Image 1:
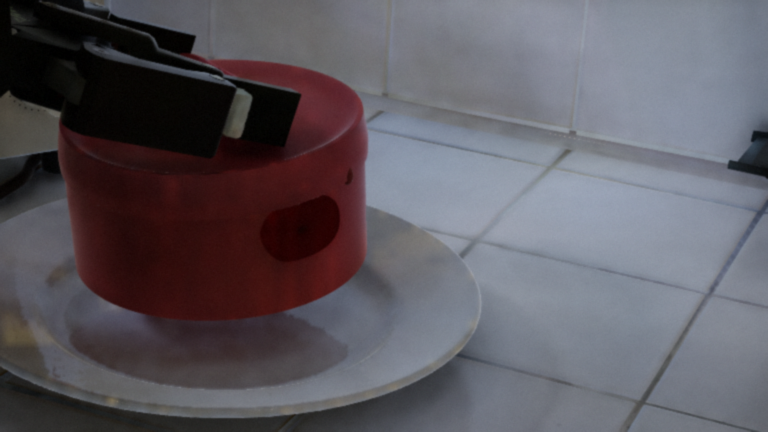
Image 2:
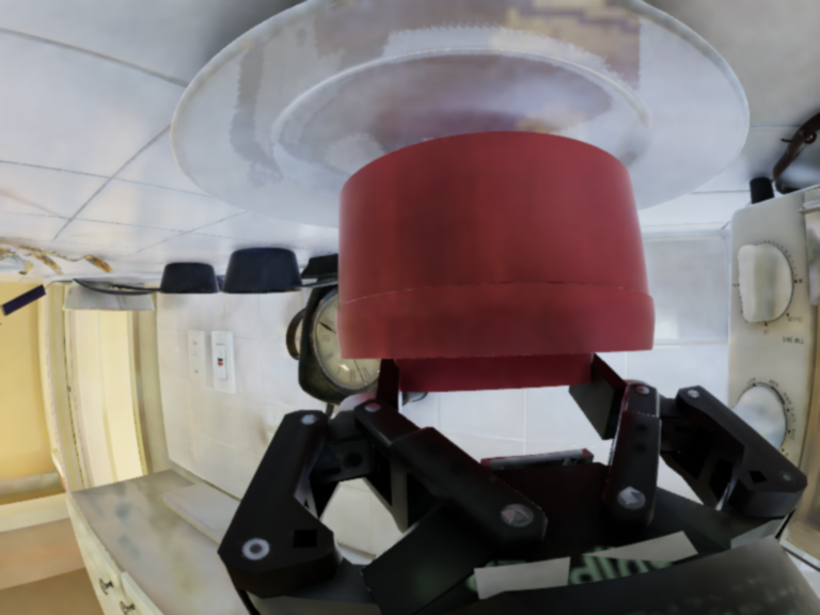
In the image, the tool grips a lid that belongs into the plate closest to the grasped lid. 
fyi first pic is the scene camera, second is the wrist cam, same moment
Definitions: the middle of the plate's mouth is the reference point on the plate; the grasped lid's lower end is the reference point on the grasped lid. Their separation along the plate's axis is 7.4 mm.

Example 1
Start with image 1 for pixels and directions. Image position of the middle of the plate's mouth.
(216, 280)
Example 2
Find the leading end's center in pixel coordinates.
(222, 250)
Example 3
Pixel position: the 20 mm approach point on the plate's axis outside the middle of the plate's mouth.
(217, 235)
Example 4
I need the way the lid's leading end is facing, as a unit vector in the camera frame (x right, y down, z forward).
[0.02, 0.90, 0.44]
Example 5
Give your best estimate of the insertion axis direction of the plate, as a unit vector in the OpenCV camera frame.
[-0.06, 0.92, 0.39]
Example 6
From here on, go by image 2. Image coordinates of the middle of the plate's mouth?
(462, 179)
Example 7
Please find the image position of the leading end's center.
(485, 203)
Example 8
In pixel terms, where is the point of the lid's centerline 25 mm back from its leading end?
(490, 263)
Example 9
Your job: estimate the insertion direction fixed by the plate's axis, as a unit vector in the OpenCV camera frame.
[-0.02, -1.00, 0.01]
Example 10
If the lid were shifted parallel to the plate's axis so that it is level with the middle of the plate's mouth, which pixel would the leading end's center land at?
(484, 186)
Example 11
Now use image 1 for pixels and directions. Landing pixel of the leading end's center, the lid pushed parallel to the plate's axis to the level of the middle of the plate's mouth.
(222, 266)
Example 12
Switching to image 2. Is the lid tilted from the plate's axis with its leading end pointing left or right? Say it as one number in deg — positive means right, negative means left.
-1
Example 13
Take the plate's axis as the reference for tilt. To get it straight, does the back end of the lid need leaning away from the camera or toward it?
Away from the camera
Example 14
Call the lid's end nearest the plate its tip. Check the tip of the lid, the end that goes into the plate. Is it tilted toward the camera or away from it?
Away from it
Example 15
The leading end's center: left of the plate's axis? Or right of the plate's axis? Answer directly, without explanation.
right
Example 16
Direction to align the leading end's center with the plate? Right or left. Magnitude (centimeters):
0.9 cm left
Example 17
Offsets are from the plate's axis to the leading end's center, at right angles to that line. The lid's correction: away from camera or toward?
Toward the camera.
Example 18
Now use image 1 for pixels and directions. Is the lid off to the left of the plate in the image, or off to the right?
It's off to the right.
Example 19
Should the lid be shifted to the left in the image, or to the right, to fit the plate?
It should be shifted to the left.
